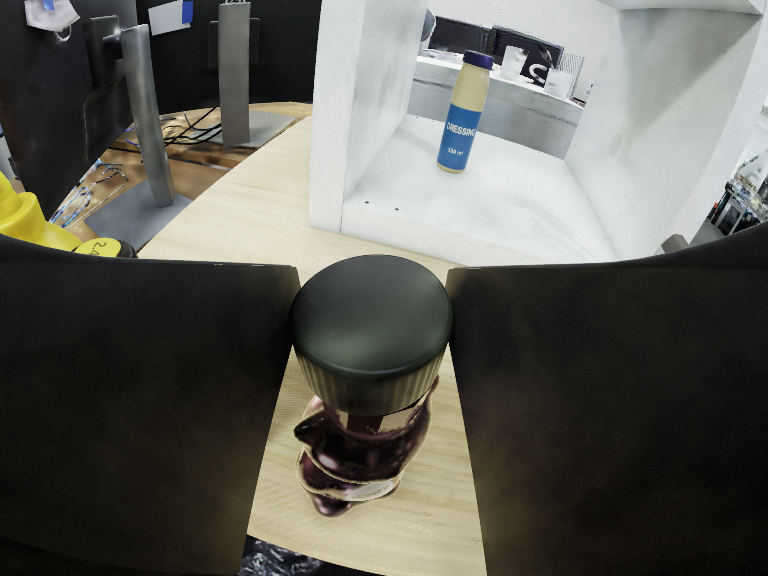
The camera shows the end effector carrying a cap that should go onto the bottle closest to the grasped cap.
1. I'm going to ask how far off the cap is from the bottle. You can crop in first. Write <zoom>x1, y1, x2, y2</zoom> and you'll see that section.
<zoom>250, 270, 470, 490</zoom>
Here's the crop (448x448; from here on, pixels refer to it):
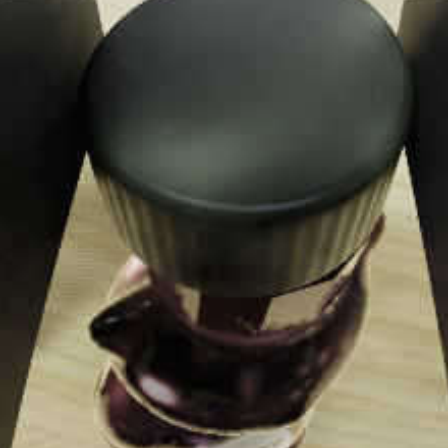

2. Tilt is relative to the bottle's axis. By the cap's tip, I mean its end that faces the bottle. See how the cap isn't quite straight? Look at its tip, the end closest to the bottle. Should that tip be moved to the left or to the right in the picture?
Left

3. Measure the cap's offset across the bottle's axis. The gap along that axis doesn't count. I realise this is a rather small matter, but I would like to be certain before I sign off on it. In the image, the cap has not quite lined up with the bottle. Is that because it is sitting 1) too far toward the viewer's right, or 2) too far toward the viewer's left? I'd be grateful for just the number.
2

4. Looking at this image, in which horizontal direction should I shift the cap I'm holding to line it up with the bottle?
To the right.

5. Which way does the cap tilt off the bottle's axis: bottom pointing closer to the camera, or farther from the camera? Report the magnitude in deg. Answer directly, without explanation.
5 degrees farther

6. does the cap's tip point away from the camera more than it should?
yes

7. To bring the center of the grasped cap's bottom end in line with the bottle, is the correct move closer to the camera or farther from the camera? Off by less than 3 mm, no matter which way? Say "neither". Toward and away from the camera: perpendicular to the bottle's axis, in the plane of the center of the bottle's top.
neither

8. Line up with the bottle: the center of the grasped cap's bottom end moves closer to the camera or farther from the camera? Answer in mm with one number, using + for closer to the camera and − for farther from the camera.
-0.4

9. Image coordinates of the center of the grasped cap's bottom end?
(246, 162)

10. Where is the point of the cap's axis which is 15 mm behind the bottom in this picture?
(243, 95)

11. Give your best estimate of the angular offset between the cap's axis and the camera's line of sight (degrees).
31

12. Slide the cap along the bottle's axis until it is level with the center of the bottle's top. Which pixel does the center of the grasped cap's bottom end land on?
(241, 184)

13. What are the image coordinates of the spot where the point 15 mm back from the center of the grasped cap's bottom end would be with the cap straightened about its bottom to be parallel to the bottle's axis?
(261, 89)
